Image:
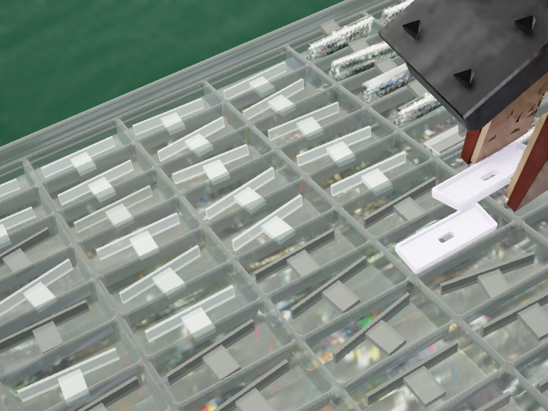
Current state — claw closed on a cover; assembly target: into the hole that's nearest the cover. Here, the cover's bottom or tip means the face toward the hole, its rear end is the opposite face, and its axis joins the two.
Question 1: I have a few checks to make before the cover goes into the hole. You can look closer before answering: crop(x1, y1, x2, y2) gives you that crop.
crop(278, 80, 548, 350)
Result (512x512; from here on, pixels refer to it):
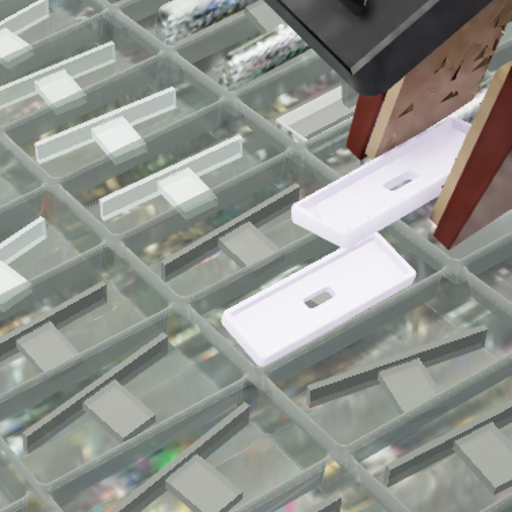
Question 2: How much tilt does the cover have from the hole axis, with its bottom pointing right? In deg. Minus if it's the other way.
1
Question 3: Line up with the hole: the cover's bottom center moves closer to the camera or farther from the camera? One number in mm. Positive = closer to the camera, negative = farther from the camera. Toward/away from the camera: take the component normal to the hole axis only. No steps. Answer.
-0.3
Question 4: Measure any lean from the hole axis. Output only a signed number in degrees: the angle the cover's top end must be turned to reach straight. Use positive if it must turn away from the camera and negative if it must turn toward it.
-7
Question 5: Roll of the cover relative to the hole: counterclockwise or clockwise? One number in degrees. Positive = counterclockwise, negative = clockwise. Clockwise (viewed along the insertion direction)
7
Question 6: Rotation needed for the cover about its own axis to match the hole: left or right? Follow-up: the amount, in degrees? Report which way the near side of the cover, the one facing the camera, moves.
left, 7 degrees
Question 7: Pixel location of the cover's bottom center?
[401, 189]
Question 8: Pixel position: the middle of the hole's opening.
[400, 354]
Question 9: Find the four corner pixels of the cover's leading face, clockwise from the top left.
[289, 223], [451, 131], [510, 156], [346, 252]
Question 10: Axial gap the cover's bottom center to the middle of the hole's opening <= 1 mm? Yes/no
no
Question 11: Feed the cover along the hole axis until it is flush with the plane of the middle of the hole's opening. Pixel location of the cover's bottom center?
[402, 355]
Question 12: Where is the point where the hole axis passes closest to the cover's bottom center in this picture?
[398, 188]
